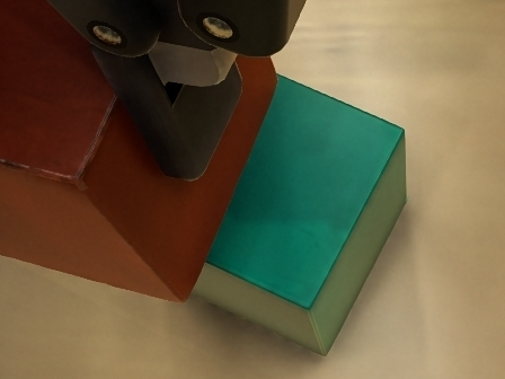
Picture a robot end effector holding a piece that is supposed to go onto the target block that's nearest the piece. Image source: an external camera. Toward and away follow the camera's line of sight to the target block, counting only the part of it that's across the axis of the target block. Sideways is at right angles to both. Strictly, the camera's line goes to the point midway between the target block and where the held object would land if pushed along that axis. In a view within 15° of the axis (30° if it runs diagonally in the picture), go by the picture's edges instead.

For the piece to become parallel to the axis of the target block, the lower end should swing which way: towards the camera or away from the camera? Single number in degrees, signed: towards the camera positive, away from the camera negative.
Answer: -8.1

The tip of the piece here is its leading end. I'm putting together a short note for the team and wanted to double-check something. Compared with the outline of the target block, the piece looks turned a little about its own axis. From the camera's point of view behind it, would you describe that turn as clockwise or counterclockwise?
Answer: Counterclockwise

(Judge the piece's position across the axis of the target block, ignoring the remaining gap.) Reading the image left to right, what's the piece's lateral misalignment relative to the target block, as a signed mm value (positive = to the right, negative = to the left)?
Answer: -24 mm

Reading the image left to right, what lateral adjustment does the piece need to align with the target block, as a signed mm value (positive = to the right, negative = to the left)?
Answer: +24 mm

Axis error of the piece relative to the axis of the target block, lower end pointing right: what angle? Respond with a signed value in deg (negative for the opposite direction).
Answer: 4.8

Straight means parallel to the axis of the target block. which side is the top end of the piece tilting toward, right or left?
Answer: left

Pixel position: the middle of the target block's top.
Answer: (261, 172)

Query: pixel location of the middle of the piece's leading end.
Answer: (122, 161)

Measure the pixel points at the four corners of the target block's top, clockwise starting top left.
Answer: (218, 44), (407, 127), (309, 313), (113, 218)

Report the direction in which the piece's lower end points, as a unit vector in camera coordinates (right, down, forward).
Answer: [0.17, 0.43, 0.88]

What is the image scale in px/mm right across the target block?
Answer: 4.8

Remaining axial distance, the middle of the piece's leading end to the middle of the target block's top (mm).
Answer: 13 mm

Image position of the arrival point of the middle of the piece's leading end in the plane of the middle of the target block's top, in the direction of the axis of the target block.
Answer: (136, 185)
